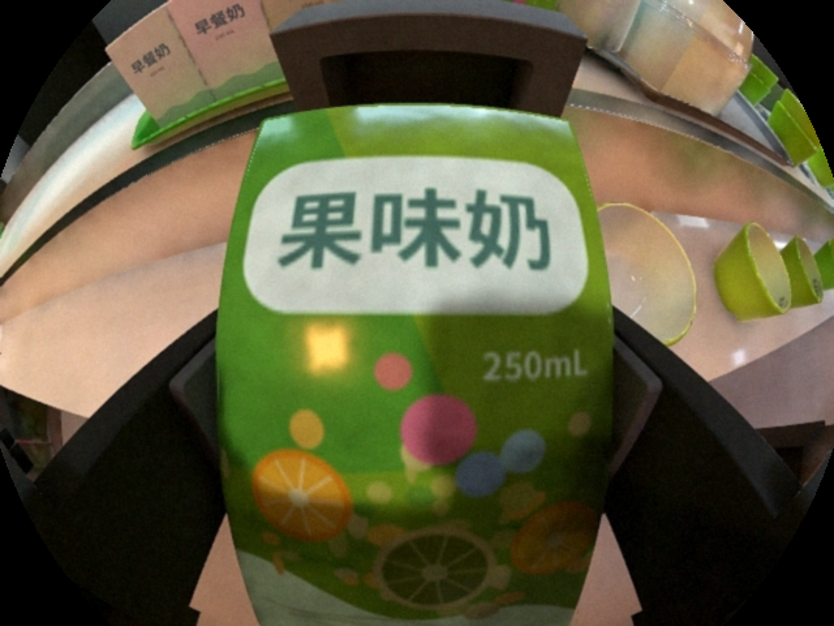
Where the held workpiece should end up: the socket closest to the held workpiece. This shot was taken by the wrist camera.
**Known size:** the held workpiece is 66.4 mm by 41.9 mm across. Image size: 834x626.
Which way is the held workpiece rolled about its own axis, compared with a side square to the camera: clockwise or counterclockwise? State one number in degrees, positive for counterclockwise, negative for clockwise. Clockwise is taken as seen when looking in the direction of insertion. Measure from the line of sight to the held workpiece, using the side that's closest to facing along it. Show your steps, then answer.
Across its leading end, its midline runs from (292, 168) to (540, 169)
Square to the camera, that would run from (292, 168) to (540, 169)
So it's rolled about 0°
Final answer: 0
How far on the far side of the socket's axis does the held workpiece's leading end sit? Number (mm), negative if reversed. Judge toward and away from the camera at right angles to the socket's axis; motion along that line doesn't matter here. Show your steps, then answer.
Leading end at (416, 160), socket at (425, 104)
Gap along the axis ≈ 36.5 mm
Pushed straight in, it lands at (427, 89)
Its miss has a component of 14.8 px to the near side
Scale that way ≈ 2.37 px/mm
Offset = 14.8 / 2.37 = 6.2 mm
Final answer: -6.2
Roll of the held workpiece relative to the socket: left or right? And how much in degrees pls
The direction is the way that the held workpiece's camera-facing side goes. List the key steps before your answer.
Across its leading end, its midline runs from (292, 168) to (540, 169)
Matched to the socket, that would run from (294, 171) to (542, 166)
So it's rolled about 3° right
Final answer: 3 degrees right
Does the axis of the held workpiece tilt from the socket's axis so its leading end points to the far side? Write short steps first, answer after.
If it were straight, the held workpiece would be seen about 44° from end-on
It's seen about 52° from end-on
Its tail end leans 52 - 44 = 8° to the far side, so its leading end points to the near side
Final answer: No
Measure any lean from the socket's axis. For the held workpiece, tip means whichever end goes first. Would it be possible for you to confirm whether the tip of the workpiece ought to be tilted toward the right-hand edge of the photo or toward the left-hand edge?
It ought to be tilted toward the right-hand edge.
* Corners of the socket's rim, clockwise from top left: (316, 58), (536, 62), (511, 156), (343, 149)
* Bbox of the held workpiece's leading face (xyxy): [260, 116, 572, 206]
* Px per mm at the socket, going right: 3.0
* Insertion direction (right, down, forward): [0.10, -0.95, 0.30]
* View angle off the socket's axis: 33 degrees
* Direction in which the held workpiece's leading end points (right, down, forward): [0.01, -0.99, 0.15]
